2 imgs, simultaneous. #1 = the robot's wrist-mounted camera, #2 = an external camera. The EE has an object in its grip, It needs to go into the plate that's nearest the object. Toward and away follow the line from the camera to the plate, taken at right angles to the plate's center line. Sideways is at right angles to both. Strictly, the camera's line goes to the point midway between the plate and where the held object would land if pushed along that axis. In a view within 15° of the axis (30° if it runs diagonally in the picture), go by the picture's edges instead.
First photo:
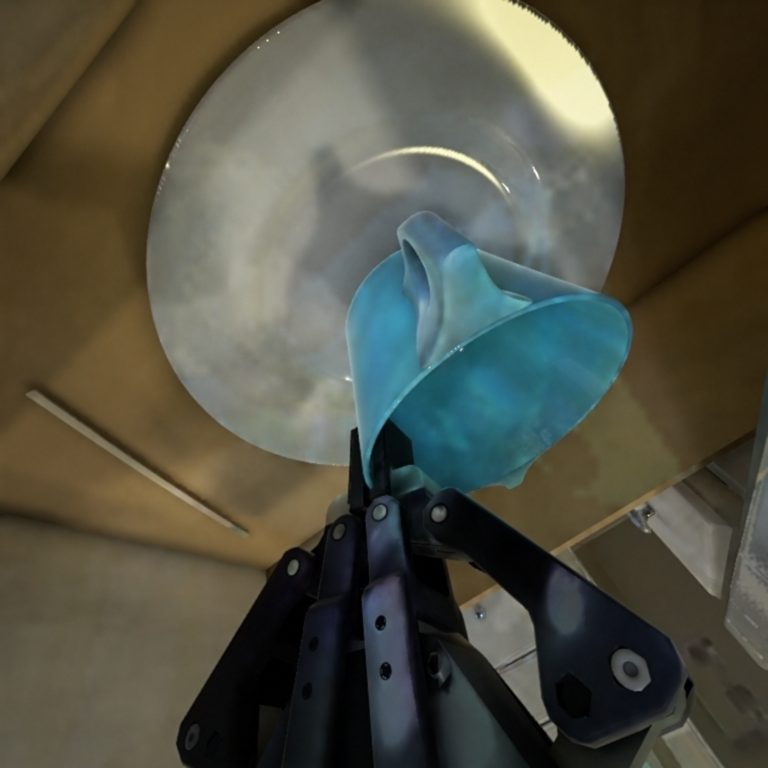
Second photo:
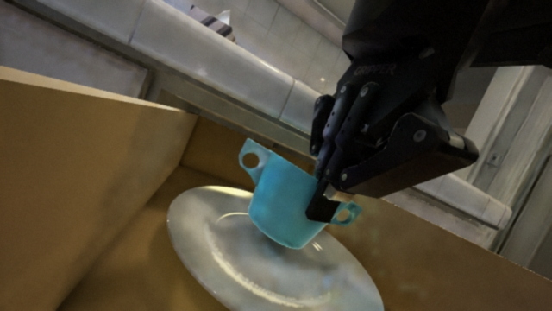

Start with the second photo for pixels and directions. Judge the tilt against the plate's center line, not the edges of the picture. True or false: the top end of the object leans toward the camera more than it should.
False
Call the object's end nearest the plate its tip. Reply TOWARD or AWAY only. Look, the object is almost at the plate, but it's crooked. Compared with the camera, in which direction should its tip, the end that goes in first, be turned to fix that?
AWAY
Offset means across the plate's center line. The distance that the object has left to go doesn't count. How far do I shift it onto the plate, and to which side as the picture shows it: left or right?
9.4 mm to the right
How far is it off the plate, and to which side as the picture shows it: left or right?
9.4 mm to the left
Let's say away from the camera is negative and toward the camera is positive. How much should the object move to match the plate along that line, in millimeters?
-2.9 mm
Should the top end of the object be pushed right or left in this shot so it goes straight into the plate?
Left.
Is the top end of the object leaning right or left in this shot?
Right.
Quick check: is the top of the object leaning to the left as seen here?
No.
